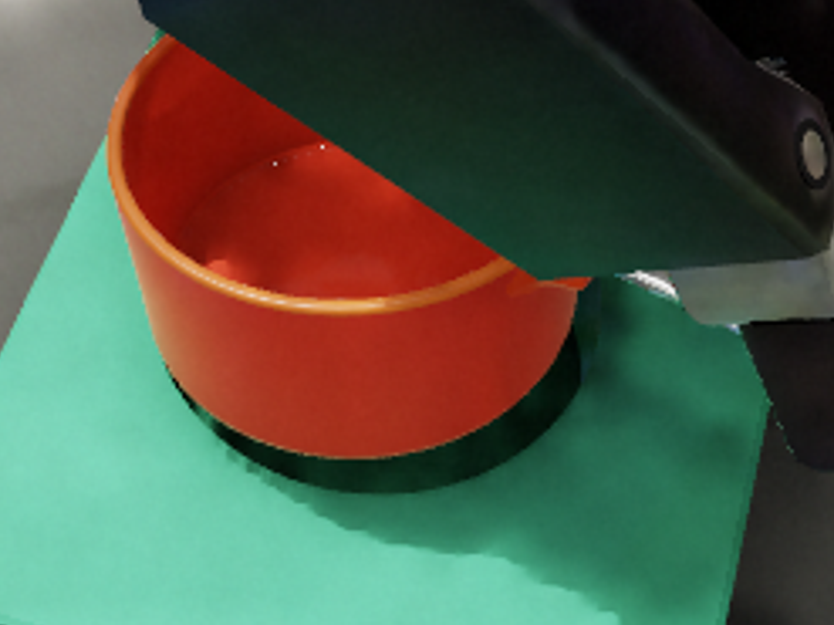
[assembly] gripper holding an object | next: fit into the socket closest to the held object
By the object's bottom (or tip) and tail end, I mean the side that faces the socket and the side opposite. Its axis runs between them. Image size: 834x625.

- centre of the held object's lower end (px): [356, 294]
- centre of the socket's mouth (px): [372, 291]
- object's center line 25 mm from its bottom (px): [351, 165]
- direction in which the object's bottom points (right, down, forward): [0.10, 0.63, 0.77]
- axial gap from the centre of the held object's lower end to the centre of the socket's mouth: 4 mm
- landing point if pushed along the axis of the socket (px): [355, 310]
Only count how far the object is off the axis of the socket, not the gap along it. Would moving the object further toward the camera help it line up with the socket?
No
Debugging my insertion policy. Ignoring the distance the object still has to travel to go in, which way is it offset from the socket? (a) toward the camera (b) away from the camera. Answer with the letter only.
a
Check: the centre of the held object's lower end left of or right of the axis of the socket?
left
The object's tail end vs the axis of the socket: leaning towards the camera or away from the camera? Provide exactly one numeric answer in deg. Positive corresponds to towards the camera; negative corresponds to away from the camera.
-8
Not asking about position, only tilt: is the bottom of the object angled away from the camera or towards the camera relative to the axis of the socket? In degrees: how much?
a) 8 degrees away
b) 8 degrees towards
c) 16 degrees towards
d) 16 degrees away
b
